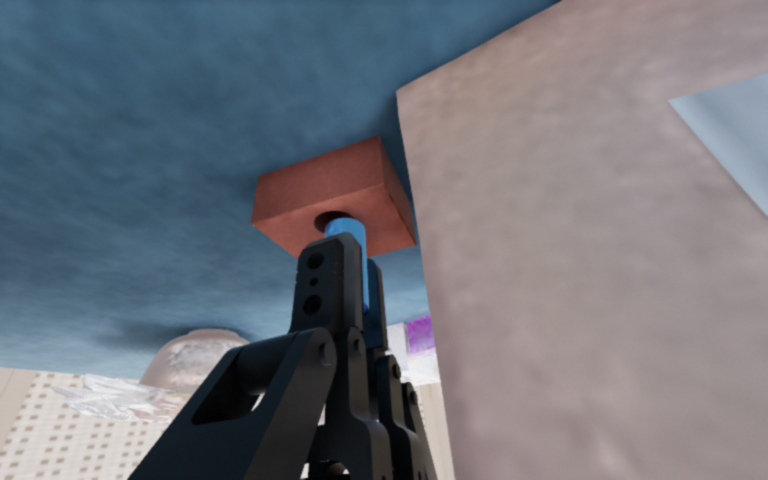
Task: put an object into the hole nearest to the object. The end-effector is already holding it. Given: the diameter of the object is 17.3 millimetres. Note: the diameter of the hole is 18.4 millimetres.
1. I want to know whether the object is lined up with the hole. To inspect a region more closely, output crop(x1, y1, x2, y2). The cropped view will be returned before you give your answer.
crop(290, 170, 410, 290)
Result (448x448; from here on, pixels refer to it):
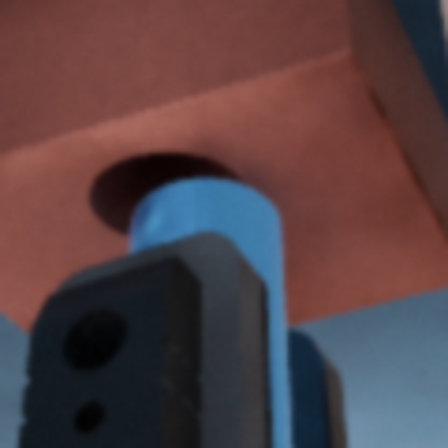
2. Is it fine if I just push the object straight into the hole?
No. Tilt the object's tail end 5° farther from the camera, pivoting on its leading end. Move the object 4.3 mm left. Then slide it straight in.
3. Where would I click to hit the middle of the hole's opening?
(169,199)
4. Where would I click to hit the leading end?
(206,224)
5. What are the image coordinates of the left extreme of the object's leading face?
(130,224)
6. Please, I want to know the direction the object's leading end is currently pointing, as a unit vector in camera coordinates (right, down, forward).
[-0.07, -0.80, 0.60]
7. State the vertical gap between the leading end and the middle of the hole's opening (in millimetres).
3.6
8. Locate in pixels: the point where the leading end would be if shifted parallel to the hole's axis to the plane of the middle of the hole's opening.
(205,199)
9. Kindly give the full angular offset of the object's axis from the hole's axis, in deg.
5
